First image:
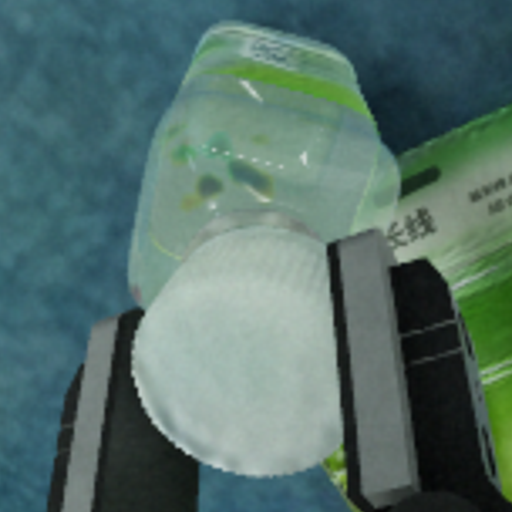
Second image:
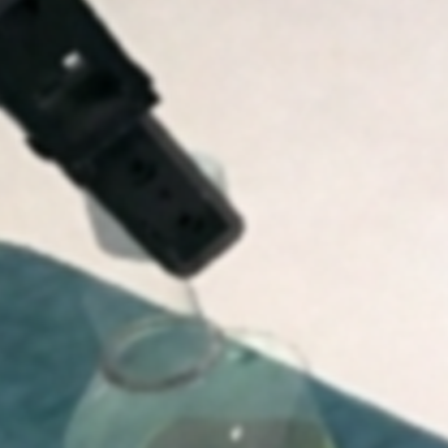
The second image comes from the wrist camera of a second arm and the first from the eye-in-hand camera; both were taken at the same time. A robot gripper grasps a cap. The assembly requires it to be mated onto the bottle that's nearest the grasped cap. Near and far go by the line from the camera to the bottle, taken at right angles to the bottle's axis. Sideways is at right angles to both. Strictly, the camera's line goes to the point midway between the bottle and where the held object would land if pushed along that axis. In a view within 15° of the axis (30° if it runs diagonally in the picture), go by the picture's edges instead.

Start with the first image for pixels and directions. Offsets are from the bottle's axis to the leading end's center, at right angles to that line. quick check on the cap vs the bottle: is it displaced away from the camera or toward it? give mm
toward the camera, 13.4 mm
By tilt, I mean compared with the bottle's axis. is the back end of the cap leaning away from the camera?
no
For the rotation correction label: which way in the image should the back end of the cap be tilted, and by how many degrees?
Right, 11°
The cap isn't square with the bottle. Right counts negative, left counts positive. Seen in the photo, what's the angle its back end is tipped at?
11°
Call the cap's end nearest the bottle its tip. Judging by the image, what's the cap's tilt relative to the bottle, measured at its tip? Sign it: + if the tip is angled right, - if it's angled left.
11°
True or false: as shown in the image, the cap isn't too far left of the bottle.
True
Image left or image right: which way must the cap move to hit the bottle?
Image left
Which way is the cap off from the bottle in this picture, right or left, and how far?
Right, 2.4 mm
